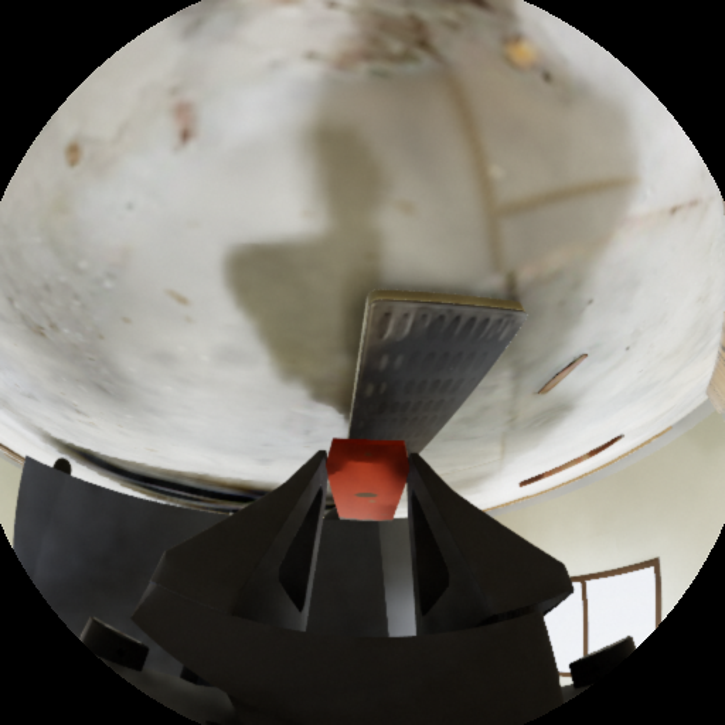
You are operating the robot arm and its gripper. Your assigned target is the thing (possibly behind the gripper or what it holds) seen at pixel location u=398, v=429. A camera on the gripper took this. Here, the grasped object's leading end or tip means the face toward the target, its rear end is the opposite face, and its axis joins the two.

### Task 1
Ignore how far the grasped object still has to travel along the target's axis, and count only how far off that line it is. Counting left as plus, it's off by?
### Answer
19 mm
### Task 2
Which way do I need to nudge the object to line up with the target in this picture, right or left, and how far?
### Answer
Right, 19 mm
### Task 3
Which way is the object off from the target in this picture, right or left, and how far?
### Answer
Left, 19 mm
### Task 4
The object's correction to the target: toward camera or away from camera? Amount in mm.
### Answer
Toward camera, 8 mm.
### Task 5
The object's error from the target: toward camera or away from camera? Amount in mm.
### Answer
Away from camera, 8 mm.
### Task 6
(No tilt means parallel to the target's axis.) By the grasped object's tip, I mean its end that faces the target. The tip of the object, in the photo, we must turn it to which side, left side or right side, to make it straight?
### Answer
left
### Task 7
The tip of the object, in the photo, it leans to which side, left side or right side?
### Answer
right
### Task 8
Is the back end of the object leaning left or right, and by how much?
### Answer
Left, 6°
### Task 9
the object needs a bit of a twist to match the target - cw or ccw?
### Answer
cw
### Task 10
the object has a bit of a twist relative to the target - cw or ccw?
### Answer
ccw
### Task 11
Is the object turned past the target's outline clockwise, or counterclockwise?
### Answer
counterclockwise
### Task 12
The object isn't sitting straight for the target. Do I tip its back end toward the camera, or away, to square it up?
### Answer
Away
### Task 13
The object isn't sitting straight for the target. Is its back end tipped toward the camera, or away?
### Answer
Toward
